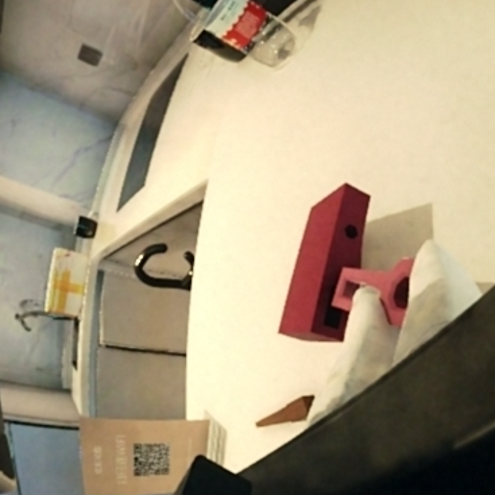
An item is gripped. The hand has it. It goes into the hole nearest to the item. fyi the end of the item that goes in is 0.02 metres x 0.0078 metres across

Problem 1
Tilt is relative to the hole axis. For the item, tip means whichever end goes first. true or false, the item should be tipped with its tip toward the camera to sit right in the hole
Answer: true

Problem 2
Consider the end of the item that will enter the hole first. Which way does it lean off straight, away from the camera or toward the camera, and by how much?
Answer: Away from the camera, 3°

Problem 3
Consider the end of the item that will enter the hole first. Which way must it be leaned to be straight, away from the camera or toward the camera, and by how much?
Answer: Toward the camera, 3°

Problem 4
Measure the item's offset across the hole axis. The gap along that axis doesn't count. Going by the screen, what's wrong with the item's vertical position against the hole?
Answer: It's high

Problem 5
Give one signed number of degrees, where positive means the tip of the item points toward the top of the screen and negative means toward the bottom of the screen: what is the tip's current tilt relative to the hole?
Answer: 13

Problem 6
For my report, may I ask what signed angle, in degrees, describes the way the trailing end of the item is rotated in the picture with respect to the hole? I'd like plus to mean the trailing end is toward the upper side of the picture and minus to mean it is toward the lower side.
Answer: -13°

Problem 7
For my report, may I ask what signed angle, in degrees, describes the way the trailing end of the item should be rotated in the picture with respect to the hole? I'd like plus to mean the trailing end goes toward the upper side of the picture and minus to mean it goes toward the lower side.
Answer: +13°

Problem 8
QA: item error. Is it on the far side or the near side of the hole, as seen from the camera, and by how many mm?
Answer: Far side, 5 mm
